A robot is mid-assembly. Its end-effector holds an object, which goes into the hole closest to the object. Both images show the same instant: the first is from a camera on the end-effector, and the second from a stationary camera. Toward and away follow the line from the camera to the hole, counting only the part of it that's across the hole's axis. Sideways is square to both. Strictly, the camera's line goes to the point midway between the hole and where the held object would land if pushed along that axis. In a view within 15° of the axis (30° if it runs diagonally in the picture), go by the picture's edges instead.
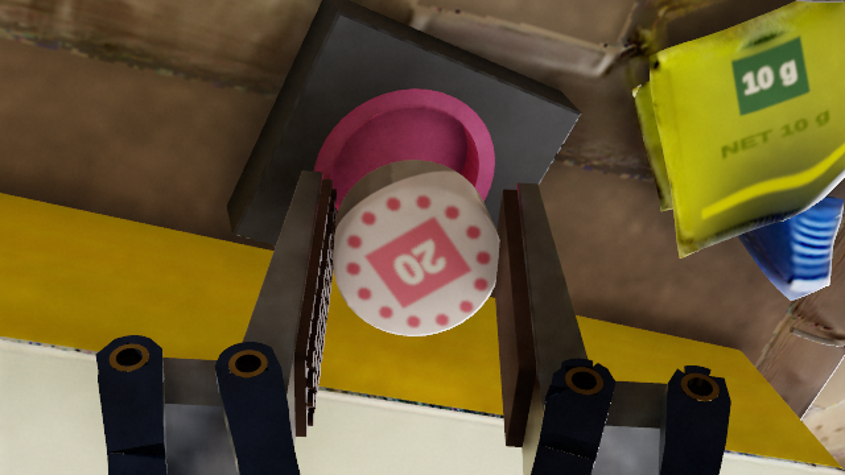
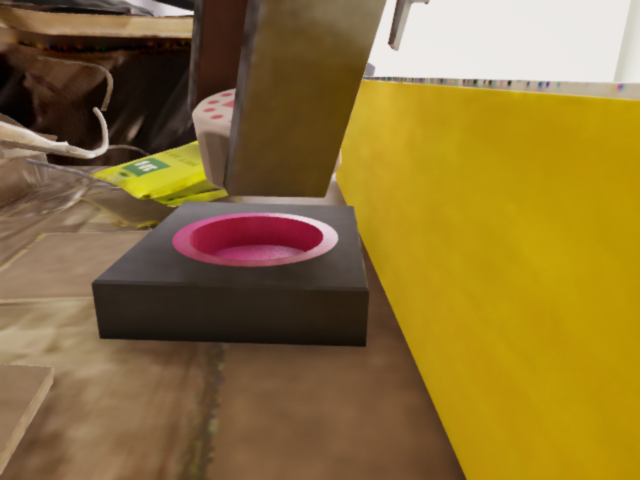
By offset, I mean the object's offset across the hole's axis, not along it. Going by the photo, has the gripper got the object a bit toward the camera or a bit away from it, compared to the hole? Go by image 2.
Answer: A bit toward the camera, 2 mm.
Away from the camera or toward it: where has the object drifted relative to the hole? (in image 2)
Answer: Toward it
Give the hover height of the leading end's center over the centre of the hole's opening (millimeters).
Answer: 20 mm
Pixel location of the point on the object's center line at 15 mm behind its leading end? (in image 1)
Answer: (418, 262)
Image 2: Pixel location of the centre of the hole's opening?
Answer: (257, 235)
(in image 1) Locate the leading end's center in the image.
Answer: (412, 234)
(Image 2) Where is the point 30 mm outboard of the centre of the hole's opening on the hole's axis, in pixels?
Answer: (254, 122)
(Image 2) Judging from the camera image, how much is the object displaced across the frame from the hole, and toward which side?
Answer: 5 mm toward the right
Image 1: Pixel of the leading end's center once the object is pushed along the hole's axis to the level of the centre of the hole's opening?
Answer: (390, 190)
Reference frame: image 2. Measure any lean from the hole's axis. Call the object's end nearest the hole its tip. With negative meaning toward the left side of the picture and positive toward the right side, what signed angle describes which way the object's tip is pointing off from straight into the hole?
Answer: +6°
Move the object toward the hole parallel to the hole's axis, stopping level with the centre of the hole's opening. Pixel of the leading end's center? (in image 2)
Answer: (274, 237)
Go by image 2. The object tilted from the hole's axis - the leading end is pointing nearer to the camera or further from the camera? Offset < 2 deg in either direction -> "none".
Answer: Further
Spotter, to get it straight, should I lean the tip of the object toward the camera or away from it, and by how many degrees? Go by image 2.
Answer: Toward the camera, 13°
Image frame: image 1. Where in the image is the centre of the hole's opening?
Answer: (405, 176)
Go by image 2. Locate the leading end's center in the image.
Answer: (273, 163)
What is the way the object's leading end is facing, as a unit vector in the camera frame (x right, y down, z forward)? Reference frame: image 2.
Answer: [0.05, 0.84, 0.54]
